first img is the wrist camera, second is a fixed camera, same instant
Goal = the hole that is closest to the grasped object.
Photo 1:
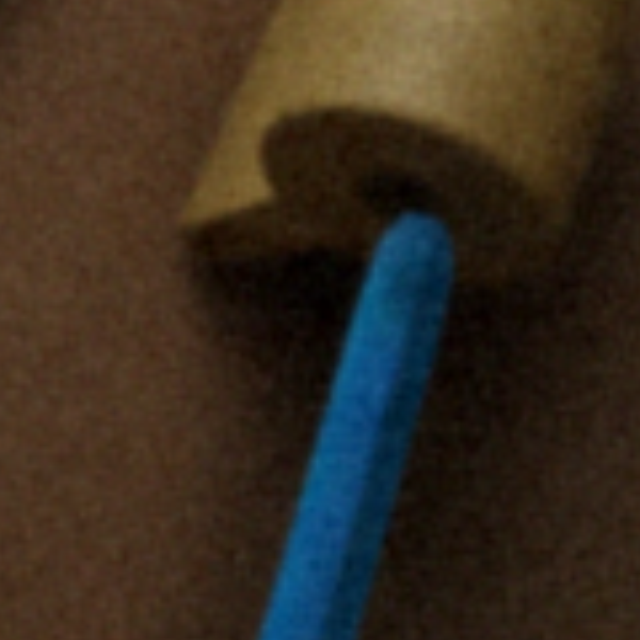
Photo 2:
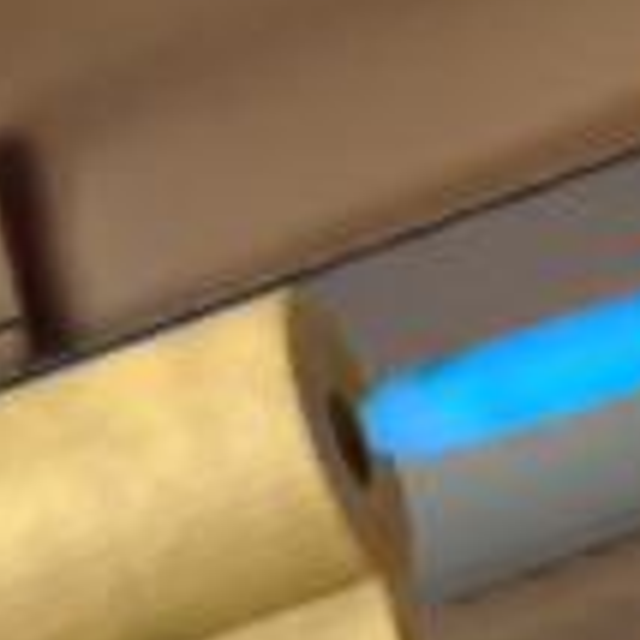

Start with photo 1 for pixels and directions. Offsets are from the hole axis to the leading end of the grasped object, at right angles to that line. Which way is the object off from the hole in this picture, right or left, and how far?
Right, 1.9 mm

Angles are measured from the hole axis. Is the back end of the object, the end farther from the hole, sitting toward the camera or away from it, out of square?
Away from it

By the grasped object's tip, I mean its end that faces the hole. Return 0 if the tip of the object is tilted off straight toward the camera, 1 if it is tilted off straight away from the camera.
0

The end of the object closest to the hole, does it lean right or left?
It leans left.

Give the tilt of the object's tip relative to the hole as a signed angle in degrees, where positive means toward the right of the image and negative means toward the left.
-5°
